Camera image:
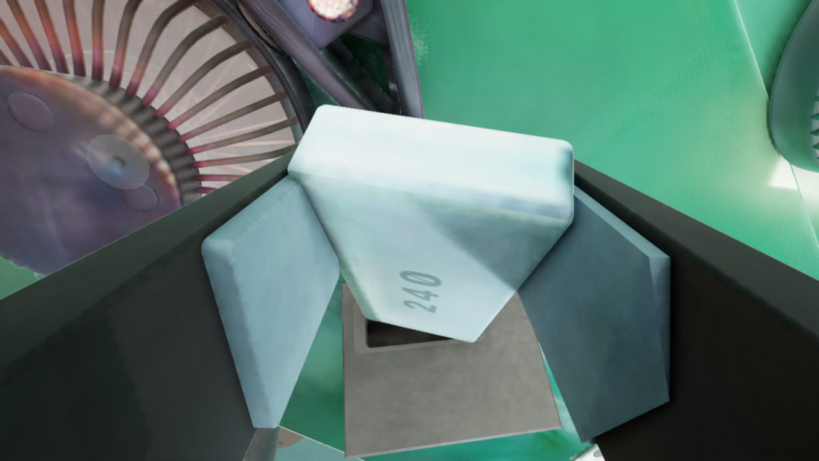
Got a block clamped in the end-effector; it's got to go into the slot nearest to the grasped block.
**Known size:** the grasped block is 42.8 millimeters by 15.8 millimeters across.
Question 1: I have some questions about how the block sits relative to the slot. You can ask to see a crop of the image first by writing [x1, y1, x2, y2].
[290, 90, 640, 440]
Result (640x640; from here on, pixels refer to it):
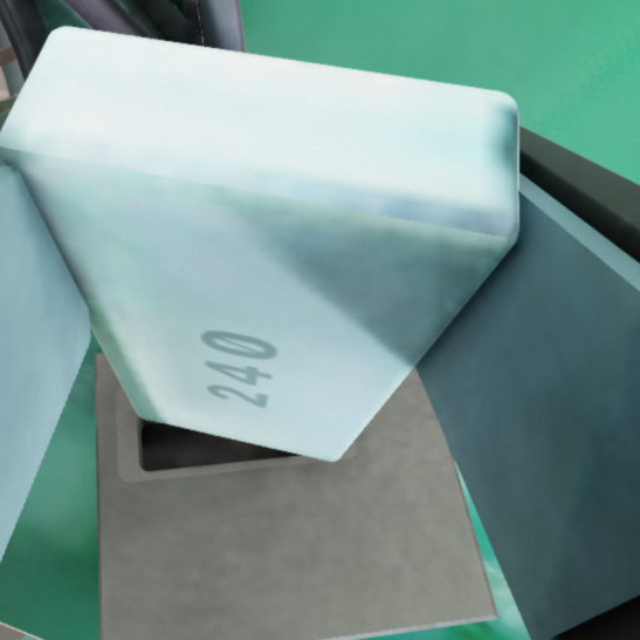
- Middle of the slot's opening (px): (235, 421)
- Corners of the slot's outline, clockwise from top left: (135, 392), (322, 375), (337, 451), (139, 472)
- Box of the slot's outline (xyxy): [135, 375, 337, 472]
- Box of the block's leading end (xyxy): [135, 349, 348, 465]
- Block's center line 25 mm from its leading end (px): (244, 366)
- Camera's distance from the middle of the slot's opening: 14.7 cm
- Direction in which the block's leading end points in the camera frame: [0.02, 0.48, 0.88]

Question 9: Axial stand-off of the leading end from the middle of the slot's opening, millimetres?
Can't tell exactly from nearly end-on: roughly 7 to 23 mm. A look from the side would settle it.
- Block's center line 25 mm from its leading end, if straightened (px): (257, 366)
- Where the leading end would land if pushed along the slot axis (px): (235, 420)
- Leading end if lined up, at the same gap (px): (242, 405)

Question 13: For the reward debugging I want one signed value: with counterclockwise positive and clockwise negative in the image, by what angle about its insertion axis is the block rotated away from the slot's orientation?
-19°

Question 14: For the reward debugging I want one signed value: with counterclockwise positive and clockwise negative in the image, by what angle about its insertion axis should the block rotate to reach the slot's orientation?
19°

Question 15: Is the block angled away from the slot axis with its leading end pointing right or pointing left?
Right

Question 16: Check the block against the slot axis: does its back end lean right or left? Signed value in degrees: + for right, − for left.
-5

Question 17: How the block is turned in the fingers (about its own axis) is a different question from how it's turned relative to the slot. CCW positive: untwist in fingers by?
+11°
